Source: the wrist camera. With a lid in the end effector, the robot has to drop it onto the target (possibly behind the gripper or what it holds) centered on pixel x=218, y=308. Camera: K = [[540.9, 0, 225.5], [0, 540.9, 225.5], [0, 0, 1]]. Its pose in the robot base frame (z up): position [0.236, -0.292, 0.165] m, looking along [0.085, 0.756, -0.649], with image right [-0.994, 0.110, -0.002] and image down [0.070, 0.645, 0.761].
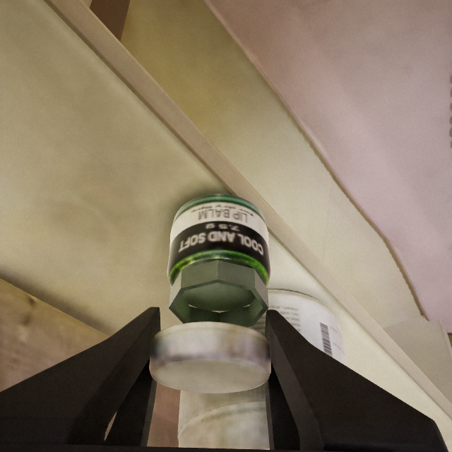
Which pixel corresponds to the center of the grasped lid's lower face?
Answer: (210, 344)
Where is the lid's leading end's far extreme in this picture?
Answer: (211, 364)
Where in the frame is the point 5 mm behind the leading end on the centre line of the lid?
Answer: (210, 362)
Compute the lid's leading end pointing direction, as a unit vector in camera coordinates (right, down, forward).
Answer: [0.02, -0.84, 0.54]
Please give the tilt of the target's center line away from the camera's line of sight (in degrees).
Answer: 58°
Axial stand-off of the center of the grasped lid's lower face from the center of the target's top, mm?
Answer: 8 mm
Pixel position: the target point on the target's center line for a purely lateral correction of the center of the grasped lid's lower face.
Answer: (218, 334)
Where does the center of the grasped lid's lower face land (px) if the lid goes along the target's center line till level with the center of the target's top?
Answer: (211, 318)
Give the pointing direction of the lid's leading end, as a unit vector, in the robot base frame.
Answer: [-0.03, -0.13, -0.99]
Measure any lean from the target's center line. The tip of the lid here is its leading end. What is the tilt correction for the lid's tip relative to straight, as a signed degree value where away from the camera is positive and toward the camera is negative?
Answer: +7°
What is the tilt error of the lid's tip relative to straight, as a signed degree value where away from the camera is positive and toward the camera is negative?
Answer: -7°
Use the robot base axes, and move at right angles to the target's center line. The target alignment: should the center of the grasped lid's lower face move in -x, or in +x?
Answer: -x
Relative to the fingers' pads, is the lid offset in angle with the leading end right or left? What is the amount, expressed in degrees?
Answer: 0°
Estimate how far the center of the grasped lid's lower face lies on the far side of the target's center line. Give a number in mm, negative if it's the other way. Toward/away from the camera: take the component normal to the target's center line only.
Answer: 6
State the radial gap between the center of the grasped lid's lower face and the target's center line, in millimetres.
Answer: 6 mm
